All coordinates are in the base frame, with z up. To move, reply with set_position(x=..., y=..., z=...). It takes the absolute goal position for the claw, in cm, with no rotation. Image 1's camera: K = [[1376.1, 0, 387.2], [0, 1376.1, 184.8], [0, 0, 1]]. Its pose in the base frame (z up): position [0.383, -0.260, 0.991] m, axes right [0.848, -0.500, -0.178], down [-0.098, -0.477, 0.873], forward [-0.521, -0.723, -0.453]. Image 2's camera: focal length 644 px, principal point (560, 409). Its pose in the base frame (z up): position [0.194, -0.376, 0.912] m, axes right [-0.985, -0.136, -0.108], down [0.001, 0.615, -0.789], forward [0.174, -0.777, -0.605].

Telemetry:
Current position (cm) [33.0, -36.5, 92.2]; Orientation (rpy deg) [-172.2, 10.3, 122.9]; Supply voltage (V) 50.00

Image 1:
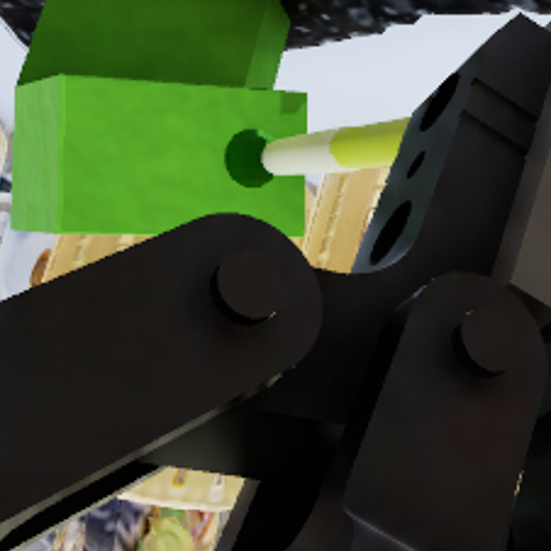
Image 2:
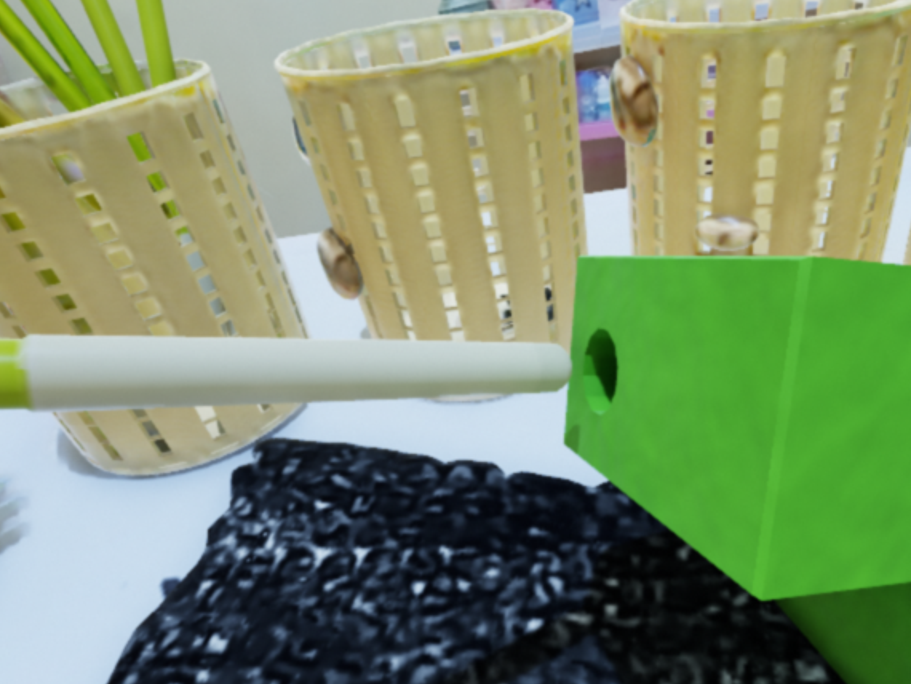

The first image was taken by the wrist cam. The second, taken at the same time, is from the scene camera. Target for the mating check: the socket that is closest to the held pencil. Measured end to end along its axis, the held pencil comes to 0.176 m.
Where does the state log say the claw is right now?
[33.0, -36.5, 92.2]
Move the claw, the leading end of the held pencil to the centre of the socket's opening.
set_position(x=32.4, y=-36.4, z=92.2)
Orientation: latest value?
[-172.2, 10.3, 122.9]
